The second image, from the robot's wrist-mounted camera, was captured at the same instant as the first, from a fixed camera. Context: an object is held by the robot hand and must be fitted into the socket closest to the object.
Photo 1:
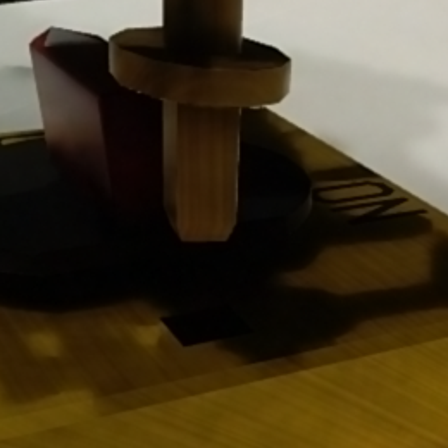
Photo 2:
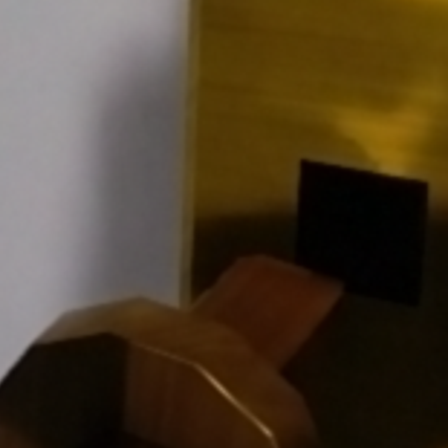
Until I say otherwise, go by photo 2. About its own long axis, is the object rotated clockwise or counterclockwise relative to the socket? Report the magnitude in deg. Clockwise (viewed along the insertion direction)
clockwise, 6 degrees
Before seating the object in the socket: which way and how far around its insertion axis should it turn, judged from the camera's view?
counterclockwise 6°
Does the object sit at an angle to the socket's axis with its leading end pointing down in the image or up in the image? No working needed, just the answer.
up
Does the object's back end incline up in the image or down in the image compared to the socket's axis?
down
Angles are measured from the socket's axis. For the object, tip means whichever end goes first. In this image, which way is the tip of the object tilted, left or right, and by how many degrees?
Right, 3 degrees
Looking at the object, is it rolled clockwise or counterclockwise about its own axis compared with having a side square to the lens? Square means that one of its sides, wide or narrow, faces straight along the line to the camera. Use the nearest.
counterclockwise
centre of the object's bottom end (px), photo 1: (199, 233)
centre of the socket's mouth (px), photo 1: (206, 325)
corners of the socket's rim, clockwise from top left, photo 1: (163, 318), (225, 307), (250, 331), (186, 344)
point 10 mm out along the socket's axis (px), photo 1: (200, 266)
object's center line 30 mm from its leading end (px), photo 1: (202, 23)
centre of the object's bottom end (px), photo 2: (298, 303)
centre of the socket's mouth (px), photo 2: (359, 232)
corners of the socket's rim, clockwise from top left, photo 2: (306, 166), (422, 186), (413, 300), (300, 276)
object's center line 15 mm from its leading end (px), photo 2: (216, 403)
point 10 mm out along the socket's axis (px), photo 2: (322, 275)
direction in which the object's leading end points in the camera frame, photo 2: [0.42, -0.31, 0.85]
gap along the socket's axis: 0.0154 m
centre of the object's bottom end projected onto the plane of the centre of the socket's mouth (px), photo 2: (357, 235)
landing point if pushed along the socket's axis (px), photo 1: (208, 325)
